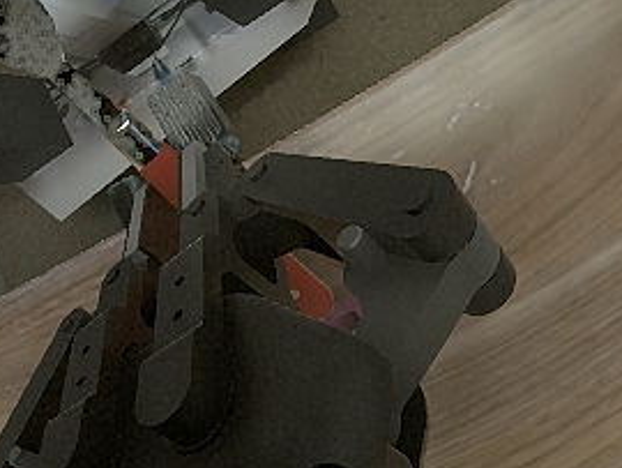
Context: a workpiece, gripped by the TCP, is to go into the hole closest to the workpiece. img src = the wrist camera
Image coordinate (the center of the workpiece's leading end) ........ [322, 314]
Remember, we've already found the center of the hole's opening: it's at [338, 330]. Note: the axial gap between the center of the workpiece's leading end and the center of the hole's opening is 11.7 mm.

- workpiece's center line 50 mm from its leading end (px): [232, 232]
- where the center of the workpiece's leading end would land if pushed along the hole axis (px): [340, 331]
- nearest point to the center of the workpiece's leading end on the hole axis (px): [320, 312]
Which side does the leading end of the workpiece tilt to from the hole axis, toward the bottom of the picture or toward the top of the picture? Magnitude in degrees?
up, 1.0°
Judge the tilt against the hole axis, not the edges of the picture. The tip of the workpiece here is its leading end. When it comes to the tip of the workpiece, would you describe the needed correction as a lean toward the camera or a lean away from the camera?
Toward
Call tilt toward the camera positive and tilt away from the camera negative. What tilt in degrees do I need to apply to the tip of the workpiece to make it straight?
+2.6°
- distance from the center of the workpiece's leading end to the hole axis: 1.5 mm
